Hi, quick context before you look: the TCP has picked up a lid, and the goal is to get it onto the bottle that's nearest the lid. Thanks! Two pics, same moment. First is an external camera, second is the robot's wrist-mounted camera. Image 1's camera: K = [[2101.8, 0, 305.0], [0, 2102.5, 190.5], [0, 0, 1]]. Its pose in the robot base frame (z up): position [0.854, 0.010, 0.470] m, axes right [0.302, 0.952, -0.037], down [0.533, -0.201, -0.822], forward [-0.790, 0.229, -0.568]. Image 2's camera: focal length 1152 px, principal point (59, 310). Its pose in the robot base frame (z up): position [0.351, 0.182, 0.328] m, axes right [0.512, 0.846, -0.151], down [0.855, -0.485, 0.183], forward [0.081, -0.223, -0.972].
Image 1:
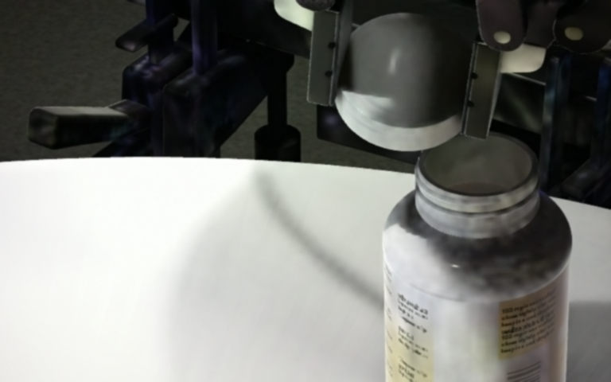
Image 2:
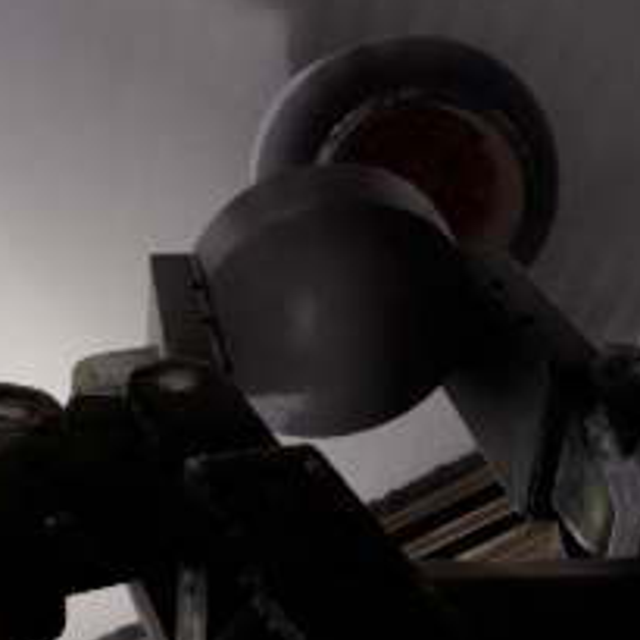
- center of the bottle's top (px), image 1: (477, 162)
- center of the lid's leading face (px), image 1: (404, 92)
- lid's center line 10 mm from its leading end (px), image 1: (407, 71)
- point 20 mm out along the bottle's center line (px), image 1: (478, 104)
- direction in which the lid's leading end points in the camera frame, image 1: [-0.02, 0.53, 0.85]
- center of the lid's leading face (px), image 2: (317, 286)
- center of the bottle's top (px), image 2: (426, 199)
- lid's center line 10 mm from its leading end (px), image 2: (331, 323)
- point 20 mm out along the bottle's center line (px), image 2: (447, 211)
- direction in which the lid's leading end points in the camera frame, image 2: [-0.01, -0.53, 0.85]
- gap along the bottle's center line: 28 mm
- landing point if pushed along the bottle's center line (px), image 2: (306, 259)
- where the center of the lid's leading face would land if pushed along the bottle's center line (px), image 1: (405, 175)
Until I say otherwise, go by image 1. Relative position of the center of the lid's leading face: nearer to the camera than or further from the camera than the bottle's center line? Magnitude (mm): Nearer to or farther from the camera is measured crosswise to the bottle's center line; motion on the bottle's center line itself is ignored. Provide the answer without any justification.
nearer, 7 mm
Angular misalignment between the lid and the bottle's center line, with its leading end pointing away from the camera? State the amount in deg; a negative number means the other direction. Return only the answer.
+23
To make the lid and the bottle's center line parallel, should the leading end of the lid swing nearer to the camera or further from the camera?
nearer
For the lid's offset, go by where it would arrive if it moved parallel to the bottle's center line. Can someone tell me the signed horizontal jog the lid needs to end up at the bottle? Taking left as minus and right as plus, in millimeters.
+21 mm
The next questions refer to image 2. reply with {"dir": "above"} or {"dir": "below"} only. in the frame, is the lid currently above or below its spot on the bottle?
{"dir": "below"}
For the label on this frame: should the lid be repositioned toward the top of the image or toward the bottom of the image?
Top
